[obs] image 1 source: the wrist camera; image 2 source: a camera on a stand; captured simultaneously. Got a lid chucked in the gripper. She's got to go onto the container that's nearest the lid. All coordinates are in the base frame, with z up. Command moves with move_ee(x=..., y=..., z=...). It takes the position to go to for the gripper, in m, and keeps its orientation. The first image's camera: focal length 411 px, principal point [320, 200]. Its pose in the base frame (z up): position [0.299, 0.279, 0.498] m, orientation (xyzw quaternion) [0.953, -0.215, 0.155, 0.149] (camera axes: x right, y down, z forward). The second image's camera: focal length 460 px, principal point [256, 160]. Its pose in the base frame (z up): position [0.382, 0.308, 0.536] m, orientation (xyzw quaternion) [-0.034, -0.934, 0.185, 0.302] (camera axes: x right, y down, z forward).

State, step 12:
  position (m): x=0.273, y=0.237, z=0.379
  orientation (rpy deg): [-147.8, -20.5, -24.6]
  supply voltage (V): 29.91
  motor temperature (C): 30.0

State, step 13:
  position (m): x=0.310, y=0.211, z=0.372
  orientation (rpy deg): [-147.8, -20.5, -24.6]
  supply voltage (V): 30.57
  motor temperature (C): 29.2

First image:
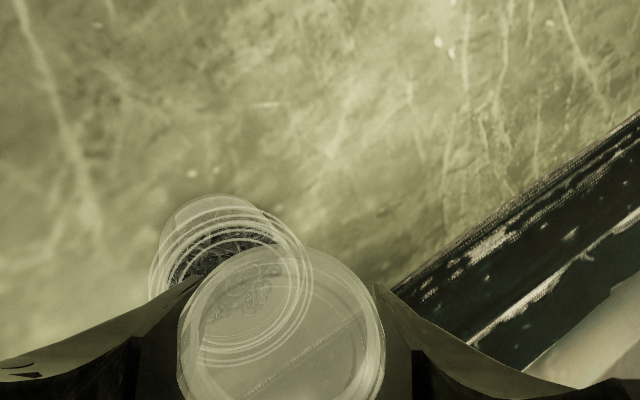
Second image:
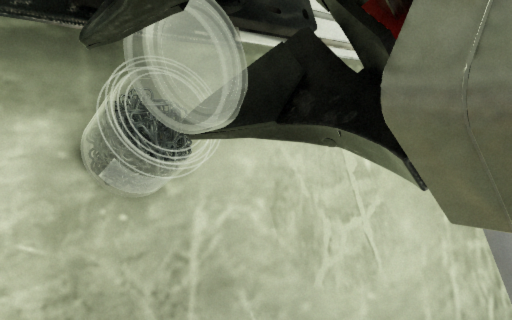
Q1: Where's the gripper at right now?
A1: x=0.310, y=0.211, z=0.372
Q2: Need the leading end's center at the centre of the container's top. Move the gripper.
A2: move_ee(x=0.303, y=0.216, z=0.341)
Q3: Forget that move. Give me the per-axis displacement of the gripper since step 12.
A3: x=0.037, y=-0.026, z=-0.007
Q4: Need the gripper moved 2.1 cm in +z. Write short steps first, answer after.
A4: Now at x=0.310, y=0.211, z=0.372
Move by x=0.000, y=0.000, z=0.021
x: 0.310 + 0.000 = 0.310
y: 0.211 + 0.000 = 0.211
z: 0.372 + 0.021 = 0.393
Final answer: move_ee(x=0.310, y=0.211, z=0.393)
